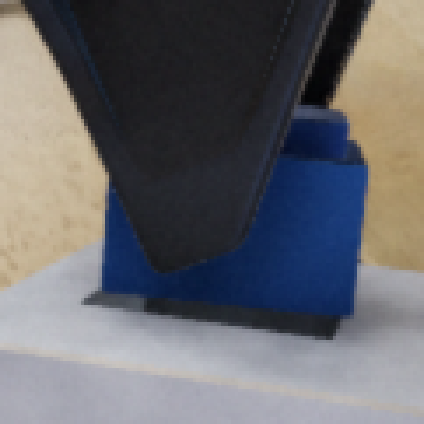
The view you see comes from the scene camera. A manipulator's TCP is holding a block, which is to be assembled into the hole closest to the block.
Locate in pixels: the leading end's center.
(234, 276)
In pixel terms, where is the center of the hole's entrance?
(228, 292)
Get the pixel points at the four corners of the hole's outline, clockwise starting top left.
(78, 303), (148, 255), (354, 283), (333, 340)
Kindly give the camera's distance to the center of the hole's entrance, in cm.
14.3 cm
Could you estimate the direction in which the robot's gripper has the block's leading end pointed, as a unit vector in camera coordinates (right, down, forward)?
[-0.08, 0.98, 0.18]
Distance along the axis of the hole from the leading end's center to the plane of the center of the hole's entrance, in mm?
2.3 mm
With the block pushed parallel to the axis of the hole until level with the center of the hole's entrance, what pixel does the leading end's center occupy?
(232, 292)
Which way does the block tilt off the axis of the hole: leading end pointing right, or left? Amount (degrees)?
0°
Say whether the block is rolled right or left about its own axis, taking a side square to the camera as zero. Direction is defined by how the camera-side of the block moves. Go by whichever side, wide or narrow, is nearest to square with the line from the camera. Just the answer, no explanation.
Left
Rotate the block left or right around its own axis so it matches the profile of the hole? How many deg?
7° left
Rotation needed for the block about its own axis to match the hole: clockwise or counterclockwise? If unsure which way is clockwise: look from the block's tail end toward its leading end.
Clockwise
